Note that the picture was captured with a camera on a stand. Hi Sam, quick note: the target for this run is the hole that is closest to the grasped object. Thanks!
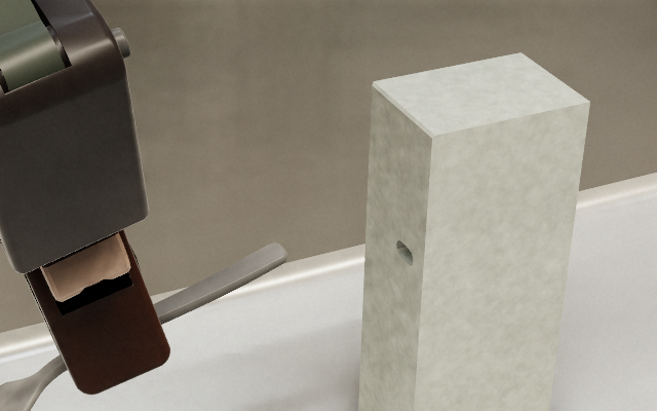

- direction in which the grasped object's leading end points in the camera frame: [0.86, -0.46, 0.21]
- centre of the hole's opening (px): (404, 252)

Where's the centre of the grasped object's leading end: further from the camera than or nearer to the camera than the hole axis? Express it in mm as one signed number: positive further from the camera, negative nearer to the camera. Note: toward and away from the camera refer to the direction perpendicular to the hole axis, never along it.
5.8
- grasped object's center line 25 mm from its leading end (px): (186, 301)
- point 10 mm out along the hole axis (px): (366, 262)
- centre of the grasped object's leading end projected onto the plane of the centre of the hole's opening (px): (386, 224)
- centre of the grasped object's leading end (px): (284, 249)
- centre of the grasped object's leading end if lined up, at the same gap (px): (301, 278)

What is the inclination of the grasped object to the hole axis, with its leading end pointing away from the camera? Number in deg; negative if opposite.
-10

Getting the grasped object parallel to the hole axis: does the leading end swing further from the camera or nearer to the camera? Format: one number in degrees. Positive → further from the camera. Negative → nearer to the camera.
10

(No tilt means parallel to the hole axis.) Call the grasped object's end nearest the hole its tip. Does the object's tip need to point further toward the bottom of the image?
Yes

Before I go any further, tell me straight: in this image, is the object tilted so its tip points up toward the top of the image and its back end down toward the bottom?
Yes
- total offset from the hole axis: 9.3 mm
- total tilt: 18°
